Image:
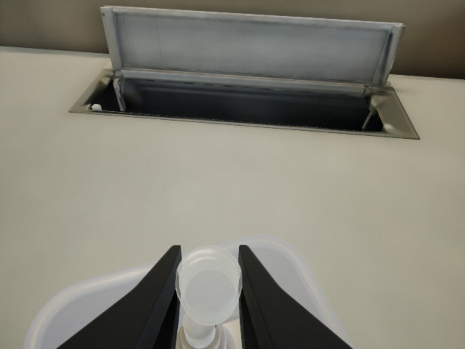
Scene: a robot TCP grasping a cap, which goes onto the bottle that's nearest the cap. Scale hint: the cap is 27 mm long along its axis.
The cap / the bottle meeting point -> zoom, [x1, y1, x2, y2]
[140, 189, 300, 349]
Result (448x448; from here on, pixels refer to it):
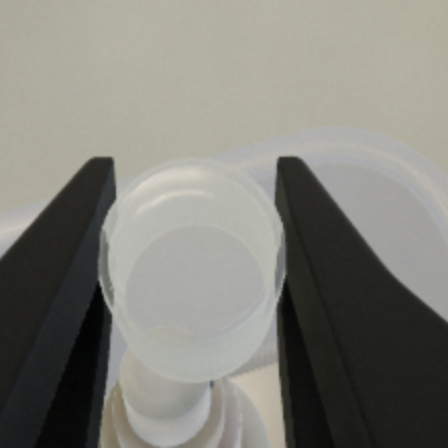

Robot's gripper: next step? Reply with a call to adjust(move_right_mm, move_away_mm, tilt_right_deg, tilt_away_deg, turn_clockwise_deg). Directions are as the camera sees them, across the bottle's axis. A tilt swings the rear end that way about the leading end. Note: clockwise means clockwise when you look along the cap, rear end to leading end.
adjust(-5.3, -1.7, 1, 13, 0)
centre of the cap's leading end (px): [195, 296]
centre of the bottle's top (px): [164, 368]
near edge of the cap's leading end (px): [204, 382]
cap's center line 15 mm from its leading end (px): [194, 271]

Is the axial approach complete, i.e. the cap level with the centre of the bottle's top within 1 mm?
no
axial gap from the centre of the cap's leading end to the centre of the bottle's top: 18.8 mm
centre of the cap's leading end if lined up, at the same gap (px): [157, 314]
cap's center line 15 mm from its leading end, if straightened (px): [192, 243]
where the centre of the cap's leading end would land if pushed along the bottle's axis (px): [198, 351]
